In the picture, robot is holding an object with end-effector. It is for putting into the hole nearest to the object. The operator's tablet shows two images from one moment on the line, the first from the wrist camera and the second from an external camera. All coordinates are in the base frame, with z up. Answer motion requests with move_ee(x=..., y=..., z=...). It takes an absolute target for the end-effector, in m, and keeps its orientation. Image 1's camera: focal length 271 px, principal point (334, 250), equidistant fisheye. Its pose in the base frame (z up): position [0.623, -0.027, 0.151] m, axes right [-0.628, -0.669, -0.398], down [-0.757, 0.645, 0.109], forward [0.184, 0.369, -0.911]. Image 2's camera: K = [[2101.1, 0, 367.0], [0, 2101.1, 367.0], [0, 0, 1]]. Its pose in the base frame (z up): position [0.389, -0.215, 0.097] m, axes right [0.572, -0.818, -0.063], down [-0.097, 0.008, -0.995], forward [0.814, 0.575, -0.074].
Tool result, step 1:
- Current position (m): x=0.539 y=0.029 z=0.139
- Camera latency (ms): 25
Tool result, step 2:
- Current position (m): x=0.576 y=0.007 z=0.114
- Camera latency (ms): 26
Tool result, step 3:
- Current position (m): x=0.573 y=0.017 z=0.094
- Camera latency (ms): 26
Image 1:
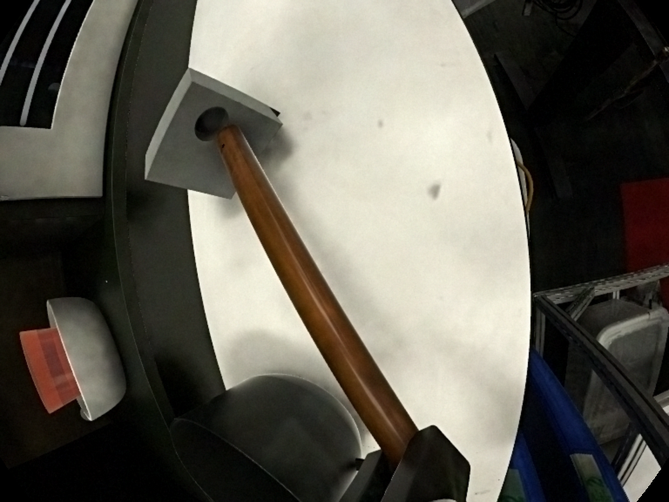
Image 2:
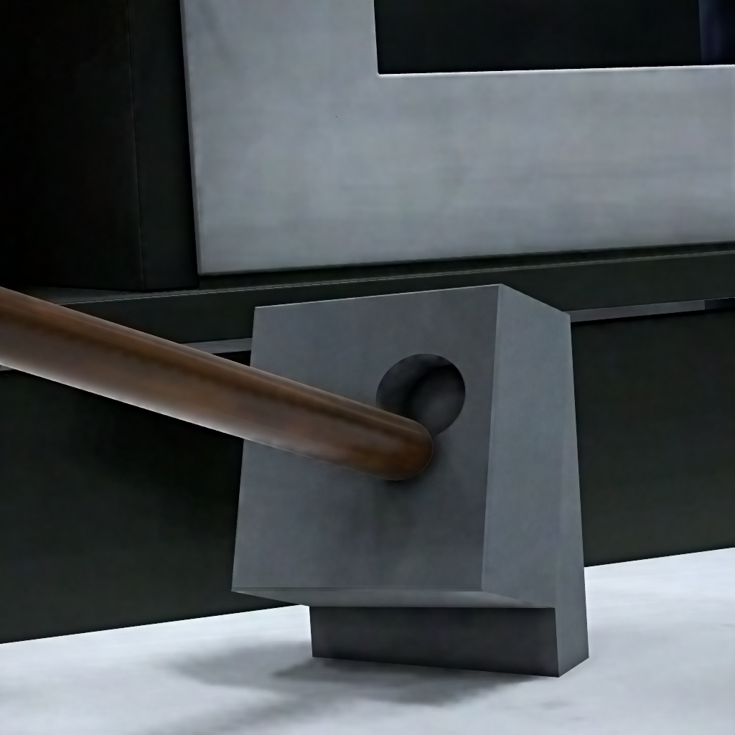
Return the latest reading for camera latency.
26 ms

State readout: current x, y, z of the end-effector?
x=0.573 y=0.017 z=0.094

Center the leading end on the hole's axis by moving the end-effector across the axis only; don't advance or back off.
move_ee(x=0.576, y=0.015, z=0.105)

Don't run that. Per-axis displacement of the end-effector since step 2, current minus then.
x=-0.003 y=0.010 z=-0.020
